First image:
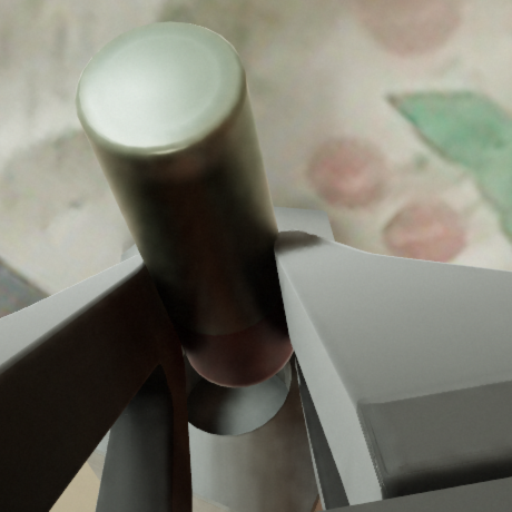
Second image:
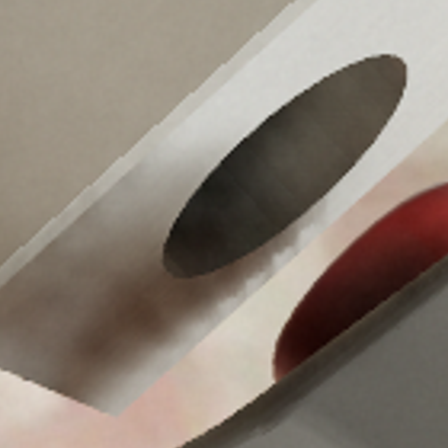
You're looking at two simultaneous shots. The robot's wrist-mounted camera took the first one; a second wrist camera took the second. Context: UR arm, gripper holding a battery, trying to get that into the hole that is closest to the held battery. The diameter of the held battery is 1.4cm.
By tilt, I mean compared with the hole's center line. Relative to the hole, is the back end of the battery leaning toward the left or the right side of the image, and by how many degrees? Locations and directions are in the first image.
Toward the left side, 3.3 degrees
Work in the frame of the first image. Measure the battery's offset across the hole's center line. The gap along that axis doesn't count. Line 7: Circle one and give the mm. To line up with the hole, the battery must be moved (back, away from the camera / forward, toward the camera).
Forward, toward the camera, 2.2 mm
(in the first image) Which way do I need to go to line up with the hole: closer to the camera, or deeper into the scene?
Closer to the camera.
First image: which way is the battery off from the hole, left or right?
right
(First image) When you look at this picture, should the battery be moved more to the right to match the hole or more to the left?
left
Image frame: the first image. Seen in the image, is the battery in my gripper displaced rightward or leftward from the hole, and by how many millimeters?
Rightward, 2.5 mm
